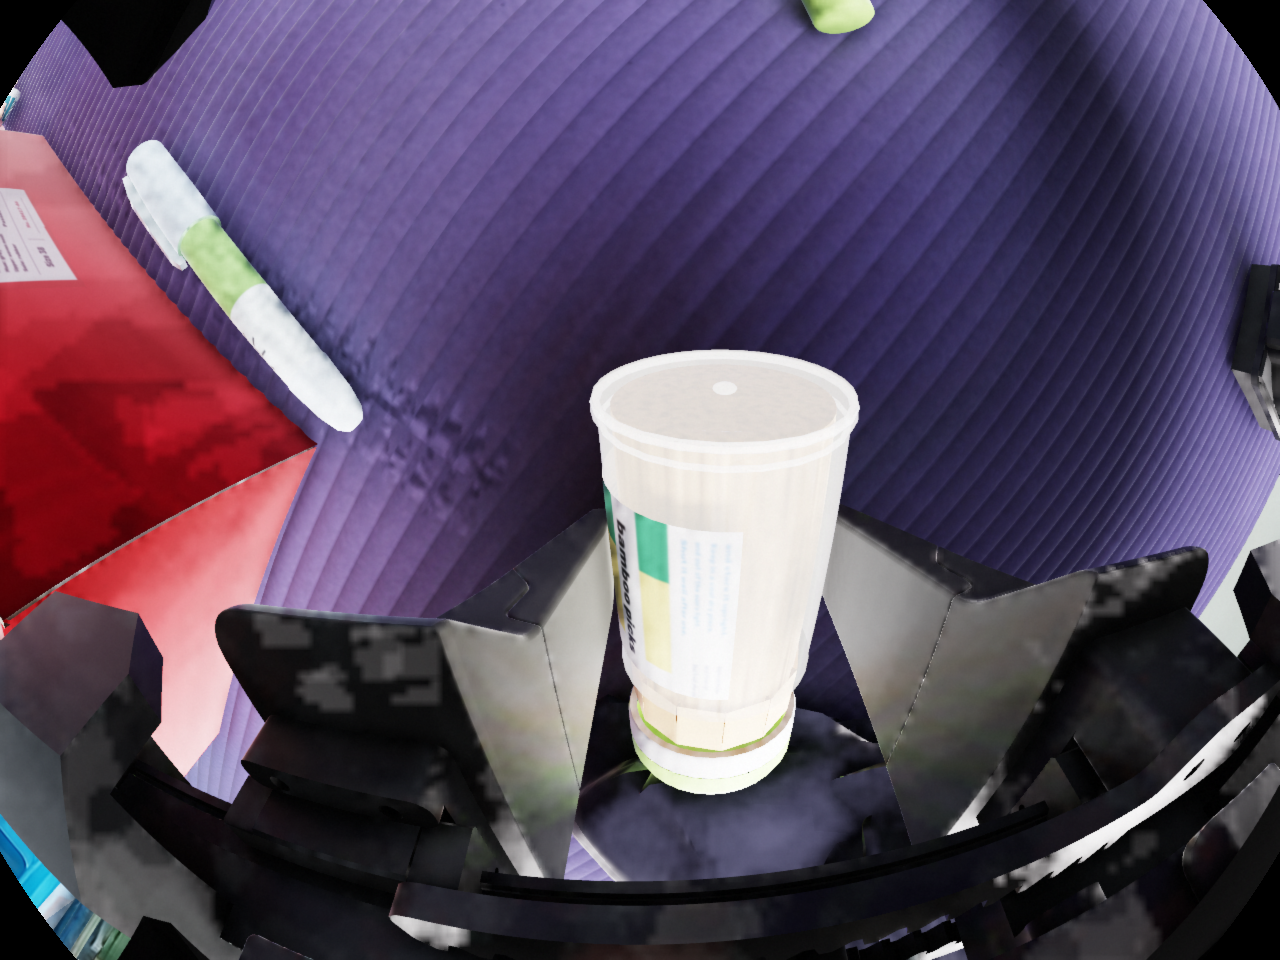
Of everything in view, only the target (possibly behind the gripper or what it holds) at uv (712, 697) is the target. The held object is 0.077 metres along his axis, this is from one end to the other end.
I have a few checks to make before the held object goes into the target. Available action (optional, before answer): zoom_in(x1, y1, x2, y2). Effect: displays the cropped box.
zoom_in(470, 290, 1040, 860)
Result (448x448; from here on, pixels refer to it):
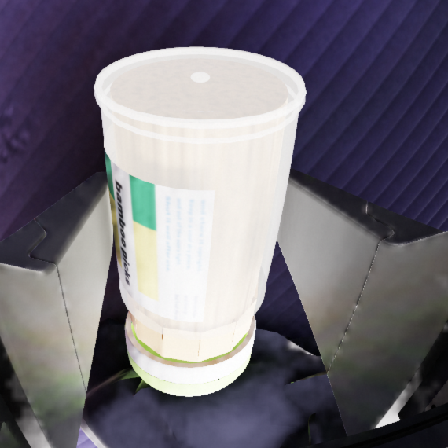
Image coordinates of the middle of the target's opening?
(190, 320)
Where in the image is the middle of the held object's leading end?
(191, 309)
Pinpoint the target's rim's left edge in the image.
(131, 318)
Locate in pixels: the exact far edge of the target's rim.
(191, 284)
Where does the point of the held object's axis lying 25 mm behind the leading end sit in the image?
(194, 255)
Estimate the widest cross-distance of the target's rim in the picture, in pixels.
118 px
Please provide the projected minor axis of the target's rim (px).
77 px
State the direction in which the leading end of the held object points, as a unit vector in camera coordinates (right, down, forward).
[0.06, 0.87, 0.50]
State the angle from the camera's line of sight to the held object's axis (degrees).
37°
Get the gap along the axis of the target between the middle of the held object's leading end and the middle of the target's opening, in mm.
9 mm
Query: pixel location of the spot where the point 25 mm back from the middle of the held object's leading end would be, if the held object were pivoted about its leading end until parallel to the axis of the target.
(192, 244)
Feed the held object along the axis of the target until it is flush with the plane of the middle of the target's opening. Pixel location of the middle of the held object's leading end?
(190, 330)
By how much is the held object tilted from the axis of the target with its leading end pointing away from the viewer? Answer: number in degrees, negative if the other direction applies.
12
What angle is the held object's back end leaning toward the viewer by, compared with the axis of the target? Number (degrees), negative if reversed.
12
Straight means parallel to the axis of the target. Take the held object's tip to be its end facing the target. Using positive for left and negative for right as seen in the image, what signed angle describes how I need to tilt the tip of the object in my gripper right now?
-2°
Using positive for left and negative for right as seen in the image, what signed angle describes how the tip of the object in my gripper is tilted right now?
2°
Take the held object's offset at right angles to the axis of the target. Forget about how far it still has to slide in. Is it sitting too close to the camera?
Yes
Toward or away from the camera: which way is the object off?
Toward the camera
